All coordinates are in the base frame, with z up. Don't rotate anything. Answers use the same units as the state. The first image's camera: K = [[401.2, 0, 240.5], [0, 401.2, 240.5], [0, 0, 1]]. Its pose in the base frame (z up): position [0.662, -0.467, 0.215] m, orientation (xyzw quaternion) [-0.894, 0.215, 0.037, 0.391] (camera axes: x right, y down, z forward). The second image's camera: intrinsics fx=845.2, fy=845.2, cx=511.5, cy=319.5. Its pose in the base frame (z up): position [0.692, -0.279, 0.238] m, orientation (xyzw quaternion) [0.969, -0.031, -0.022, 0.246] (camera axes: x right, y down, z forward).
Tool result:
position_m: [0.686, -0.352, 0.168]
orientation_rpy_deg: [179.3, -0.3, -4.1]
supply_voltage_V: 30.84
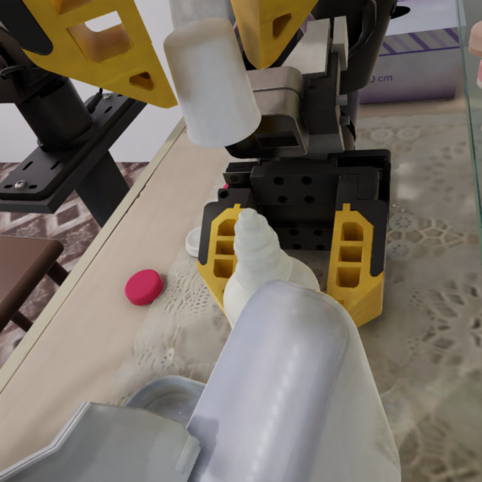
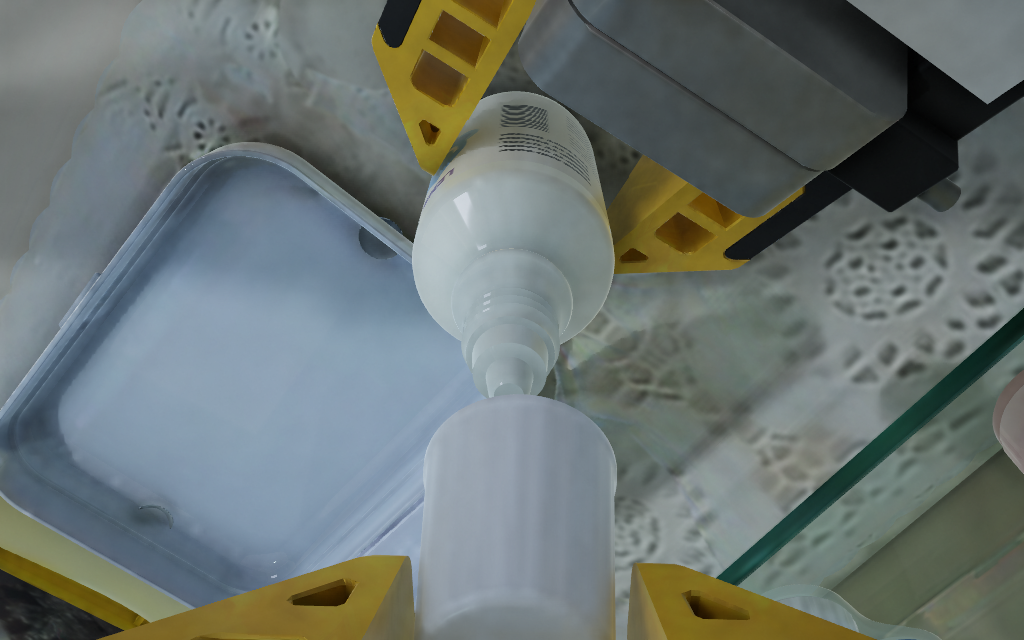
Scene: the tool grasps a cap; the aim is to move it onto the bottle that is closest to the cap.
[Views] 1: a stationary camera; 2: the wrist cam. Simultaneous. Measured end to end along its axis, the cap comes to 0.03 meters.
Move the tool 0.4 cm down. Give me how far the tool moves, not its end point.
[0.000, 0.000, -0.004]
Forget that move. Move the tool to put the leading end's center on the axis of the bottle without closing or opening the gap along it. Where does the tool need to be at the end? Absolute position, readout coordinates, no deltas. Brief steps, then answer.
Now at [0.686, -0.352, 0.168]
Move by [-0.003, -0.009, 0.000]
x: 0.686 - 0.003 = 0.683
y: -0.352 - 0.009 = -0.361
z: 0.168 + 0.000 = 0.168
=> [0.683, -0.361, 0.168]
